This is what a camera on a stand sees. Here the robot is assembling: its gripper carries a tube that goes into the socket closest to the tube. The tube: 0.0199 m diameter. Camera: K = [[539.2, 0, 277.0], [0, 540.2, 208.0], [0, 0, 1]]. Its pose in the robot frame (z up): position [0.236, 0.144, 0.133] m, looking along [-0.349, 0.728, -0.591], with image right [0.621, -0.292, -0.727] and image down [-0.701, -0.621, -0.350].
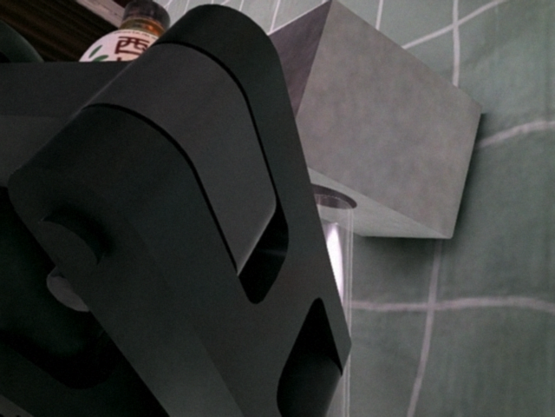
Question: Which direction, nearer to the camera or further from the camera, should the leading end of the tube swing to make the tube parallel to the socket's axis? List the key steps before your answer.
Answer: If it were straight, the tube would be seen about 77° from end-on
It's seen about 66° from end-on
Its back end leans 77 - 66 = 11° nearer to the camera, so its leading end points further from the camera
Answer: nearer

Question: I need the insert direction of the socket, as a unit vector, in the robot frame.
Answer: [0.76, 0.65, 0.00]

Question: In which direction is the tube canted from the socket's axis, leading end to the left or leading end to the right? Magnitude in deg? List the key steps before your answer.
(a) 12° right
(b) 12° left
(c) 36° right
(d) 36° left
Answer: Leading end at (316, 209)
10 mm back along its center line: (314, 243)
If it were straight, that would be at (306, 244)
The difference has a component of 7.7 px to the right
At about 3.72 px/mm, that's 7.7 / 3.72 = 2.1 mm
Its back end leans asin(2.1 / 10) = 12° that way, so its leading end points to the left
Answer: b

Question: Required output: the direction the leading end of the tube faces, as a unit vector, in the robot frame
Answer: [0.54, 0.84, 0.02]

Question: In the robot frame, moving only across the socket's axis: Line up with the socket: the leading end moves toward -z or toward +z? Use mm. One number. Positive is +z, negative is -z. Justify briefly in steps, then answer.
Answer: Move to the right ≈ -0.1 mm, along [0.43, -0.50, -0.75]
Move further from the camera ≈ -0.5 mm, along [-0.49, 0.57, -0.66]
z: -0.1 × -0.75 + -0.5 × -0.66 = 0.4 mm
Answer: 0.4

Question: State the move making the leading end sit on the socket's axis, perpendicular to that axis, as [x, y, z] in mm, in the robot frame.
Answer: [0.2, -0.2, 0.4]

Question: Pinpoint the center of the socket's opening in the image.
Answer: (320, 195)

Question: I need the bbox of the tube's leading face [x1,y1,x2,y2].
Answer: [280, 193, 353, 223]

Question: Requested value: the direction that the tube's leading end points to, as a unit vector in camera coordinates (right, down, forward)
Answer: [0.08, -0.91, 0.41]

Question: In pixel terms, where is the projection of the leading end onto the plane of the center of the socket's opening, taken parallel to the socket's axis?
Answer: (320, 196)

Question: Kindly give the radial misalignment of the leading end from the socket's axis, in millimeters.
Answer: 0.5
